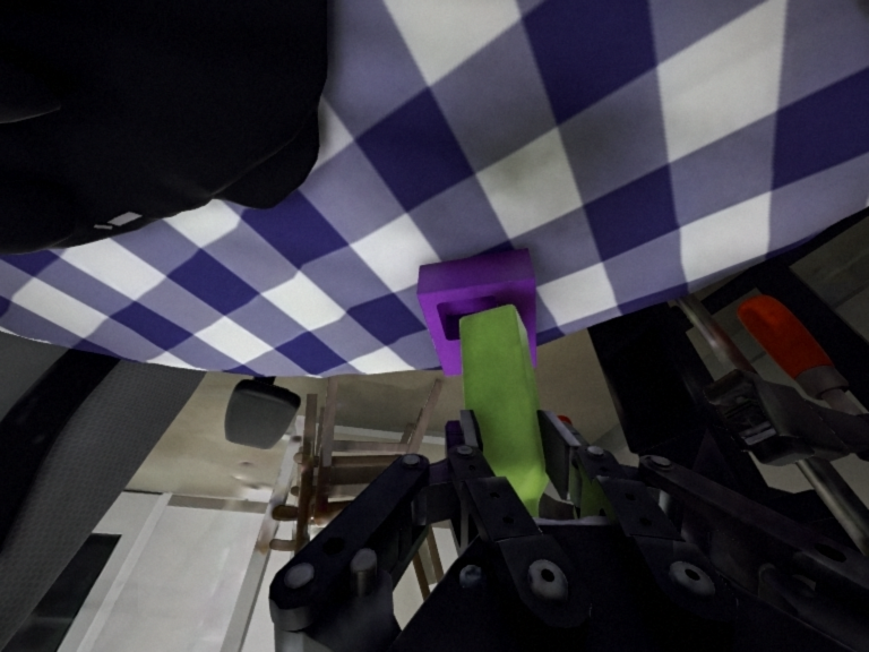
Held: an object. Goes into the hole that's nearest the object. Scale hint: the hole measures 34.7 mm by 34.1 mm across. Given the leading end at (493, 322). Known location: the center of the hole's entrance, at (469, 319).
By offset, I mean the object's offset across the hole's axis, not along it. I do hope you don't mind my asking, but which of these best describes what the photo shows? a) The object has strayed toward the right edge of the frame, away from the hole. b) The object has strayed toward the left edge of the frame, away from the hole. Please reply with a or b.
a
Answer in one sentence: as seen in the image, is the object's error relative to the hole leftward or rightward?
Its error is rightward.
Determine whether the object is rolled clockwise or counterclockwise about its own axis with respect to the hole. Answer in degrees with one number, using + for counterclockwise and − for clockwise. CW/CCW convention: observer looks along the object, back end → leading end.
13
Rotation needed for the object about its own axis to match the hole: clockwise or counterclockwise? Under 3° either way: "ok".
clockwise
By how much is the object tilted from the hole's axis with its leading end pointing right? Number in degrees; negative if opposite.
-1
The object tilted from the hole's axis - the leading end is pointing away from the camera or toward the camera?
toward
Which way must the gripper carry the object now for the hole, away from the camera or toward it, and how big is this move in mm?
Away from the camera, 3.2 mm.
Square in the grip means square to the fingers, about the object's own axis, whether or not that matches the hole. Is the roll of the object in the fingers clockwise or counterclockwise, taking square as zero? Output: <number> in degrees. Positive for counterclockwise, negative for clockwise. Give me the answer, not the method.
26
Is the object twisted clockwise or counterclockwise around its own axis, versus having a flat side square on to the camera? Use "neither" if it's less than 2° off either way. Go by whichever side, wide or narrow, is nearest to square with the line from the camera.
counterclockwise
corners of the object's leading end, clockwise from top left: (458, 316), (512, 301), (525, 328), (476, 339)
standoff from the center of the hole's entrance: 6.7 mm
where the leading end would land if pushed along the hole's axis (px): (492, 314)
